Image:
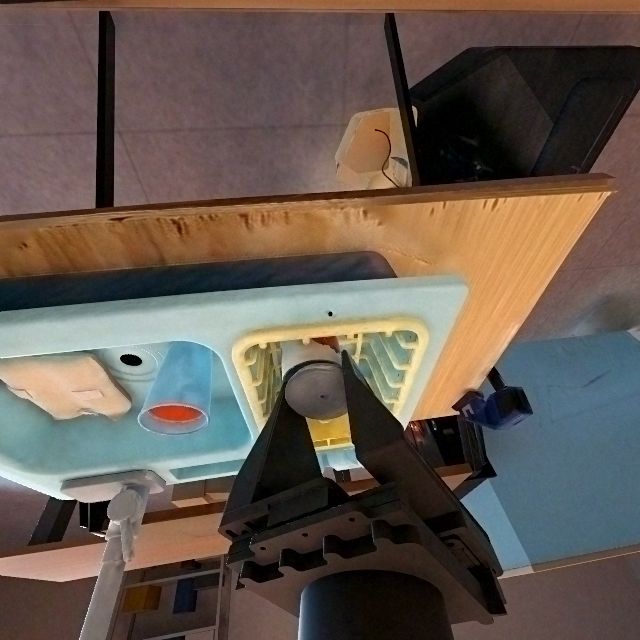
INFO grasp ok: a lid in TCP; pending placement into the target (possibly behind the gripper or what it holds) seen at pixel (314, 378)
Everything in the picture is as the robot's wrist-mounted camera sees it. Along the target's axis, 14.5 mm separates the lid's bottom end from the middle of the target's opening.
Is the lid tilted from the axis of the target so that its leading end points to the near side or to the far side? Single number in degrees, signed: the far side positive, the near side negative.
13.0

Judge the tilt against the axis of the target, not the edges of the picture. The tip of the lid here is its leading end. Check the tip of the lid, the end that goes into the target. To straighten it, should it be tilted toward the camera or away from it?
Toward the camera

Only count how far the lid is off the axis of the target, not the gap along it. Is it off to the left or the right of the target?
right

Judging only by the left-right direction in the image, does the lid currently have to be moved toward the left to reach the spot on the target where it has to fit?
Yes

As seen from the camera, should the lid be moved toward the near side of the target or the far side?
far

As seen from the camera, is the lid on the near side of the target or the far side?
near

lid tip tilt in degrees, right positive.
6.8
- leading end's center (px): (322, 387)
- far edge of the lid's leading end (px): (324, 409)
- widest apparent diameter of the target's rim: 60 px
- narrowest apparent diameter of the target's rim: 34 px
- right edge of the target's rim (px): (344, 373)
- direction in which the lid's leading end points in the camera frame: [0.00, -0.53, 0.85]
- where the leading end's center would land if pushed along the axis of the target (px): (319, 368)
